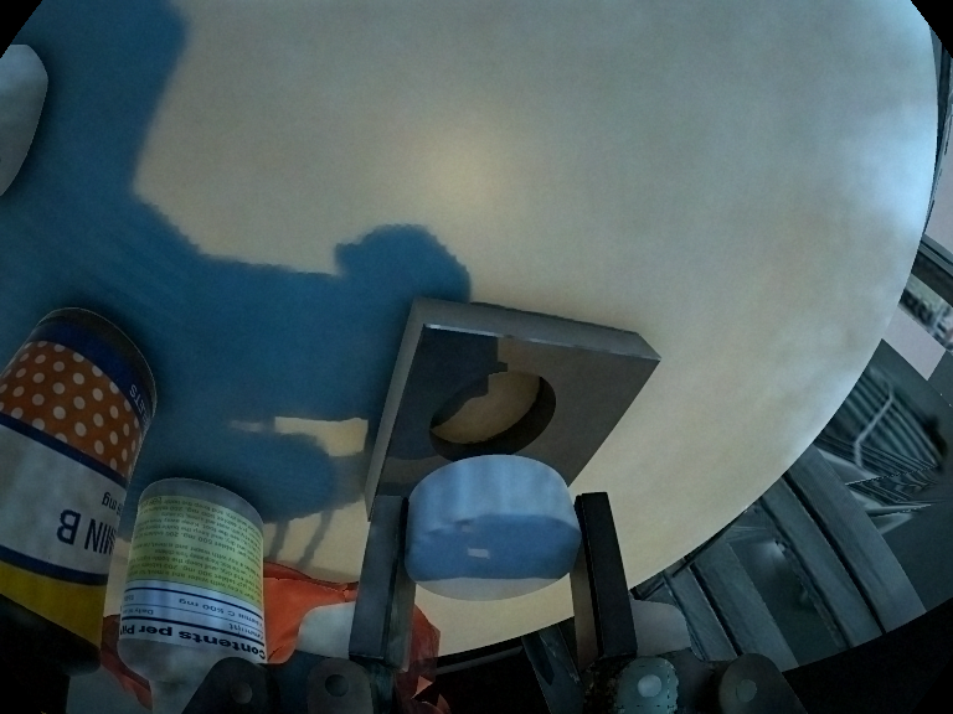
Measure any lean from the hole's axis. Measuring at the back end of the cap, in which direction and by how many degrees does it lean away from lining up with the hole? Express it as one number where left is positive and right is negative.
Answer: +9°
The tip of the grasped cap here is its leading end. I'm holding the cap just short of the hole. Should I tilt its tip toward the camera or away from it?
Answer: Toward the camera.
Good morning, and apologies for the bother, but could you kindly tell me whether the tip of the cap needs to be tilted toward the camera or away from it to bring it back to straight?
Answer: Toward
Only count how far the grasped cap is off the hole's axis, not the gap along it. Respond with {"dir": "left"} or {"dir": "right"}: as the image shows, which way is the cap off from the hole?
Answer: {"dir": "left"}
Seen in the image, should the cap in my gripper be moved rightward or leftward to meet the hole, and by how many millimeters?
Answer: Rightward, 10 mm
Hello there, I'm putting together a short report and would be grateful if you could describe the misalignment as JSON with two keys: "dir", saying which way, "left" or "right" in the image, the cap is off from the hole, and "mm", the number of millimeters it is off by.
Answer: {"dir": "left", "mm": 10}
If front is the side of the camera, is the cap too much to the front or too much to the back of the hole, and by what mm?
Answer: Too much to the front, 7 mm.
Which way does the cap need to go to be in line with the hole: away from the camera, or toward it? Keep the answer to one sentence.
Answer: It needs to go away from the camera.
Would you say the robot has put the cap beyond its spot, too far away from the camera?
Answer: No
